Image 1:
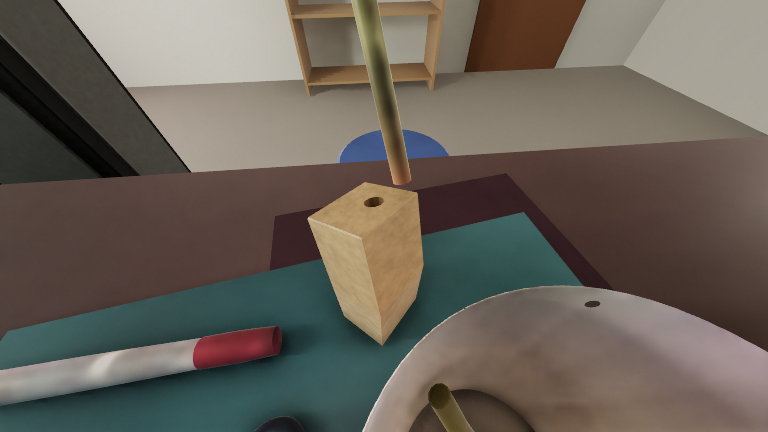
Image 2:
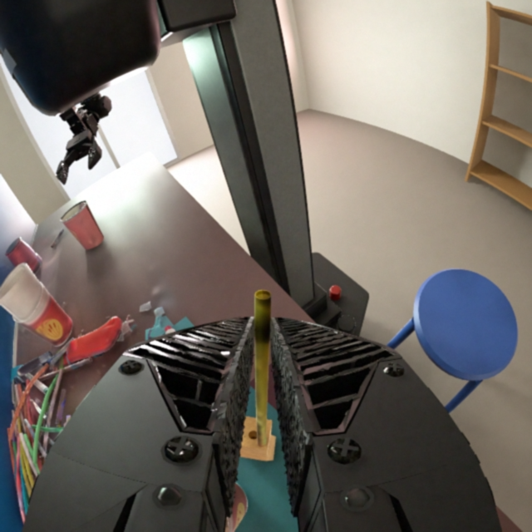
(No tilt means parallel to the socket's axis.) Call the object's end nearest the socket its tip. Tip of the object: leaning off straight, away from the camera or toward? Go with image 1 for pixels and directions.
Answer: Toward

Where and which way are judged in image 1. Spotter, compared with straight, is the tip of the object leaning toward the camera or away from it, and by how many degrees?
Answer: Toward the camera, 3°

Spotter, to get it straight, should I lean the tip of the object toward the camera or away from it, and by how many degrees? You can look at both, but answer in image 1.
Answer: Away from the camera, 3°

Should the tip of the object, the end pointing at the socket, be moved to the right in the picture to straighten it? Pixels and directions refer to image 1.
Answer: No

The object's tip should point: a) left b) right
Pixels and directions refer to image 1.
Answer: a

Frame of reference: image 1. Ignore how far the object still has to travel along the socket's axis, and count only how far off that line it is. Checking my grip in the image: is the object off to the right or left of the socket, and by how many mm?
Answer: Right, 10.4 mm
